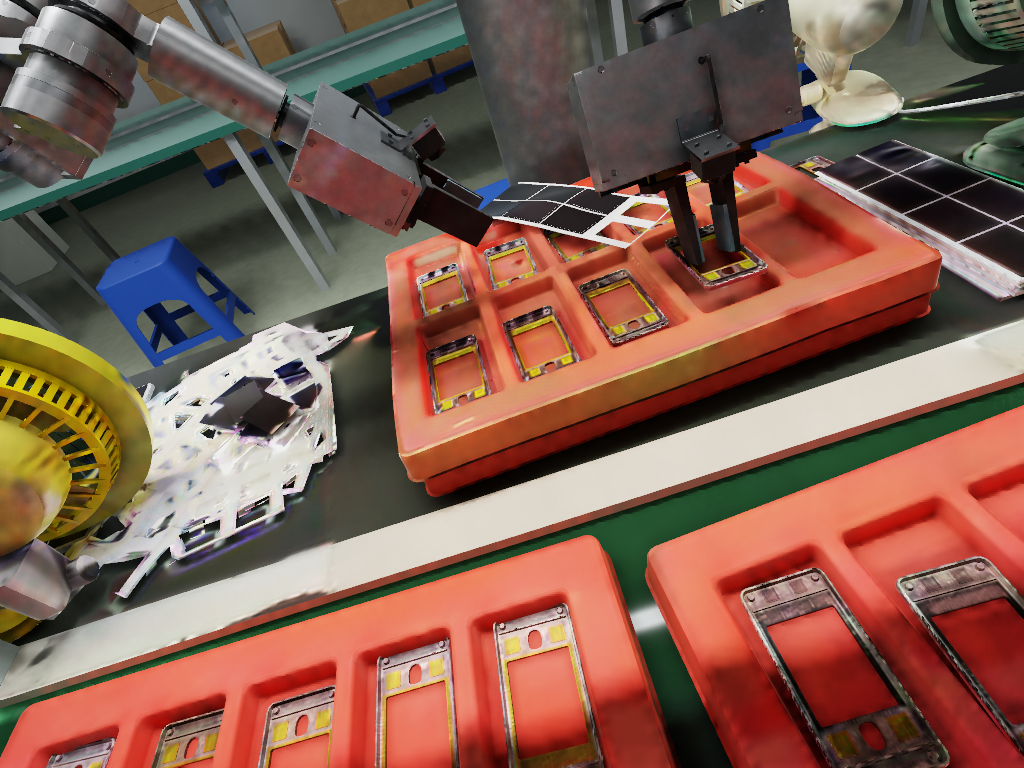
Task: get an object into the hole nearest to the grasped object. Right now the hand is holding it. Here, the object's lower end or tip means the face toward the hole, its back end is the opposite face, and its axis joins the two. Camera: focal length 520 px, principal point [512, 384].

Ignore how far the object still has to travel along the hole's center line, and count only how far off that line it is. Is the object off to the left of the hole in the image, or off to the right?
It's off to the right.
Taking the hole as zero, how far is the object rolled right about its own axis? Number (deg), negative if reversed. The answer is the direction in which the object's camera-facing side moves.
-5
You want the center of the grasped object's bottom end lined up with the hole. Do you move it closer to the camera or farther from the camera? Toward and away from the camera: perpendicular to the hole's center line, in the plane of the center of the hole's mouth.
Farther
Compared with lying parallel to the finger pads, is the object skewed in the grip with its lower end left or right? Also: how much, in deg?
Unclear from this view: somewhere between 13° left and 26° right. I'd look again from closer, or from another side.
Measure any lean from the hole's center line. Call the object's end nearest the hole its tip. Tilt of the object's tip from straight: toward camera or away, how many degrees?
Toward, 4°
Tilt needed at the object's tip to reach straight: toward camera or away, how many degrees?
Away, 4°
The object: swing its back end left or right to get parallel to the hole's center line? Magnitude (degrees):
3° right
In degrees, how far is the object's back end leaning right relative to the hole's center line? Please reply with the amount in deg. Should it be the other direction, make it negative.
-3
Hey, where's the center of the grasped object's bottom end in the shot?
[712, 257]
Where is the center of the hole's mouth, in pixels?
[703, 260]
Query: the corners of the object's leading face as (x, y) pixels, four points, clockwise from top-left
[663, 245], [716, 227], [770, 272], [707, 293]
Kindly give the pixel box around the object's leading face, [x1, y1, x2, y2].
[663, 227, 770, 293]
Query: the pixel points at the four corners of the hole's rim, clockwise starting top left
[638, 241], [702, 217], [784, 283], [705, 312]
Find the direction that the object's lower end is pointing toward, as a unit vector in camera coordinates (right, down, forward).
[0.30, 0.74, 0.60]
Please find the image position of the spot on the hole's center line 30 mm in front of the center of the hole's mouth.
[702, 229]
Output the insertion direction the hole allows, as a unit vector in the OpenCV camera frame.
[0.28, 0.69, 0.67]
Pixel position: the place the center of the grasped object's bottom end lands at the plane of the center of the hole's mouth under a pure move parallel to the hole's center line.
[712, 263]
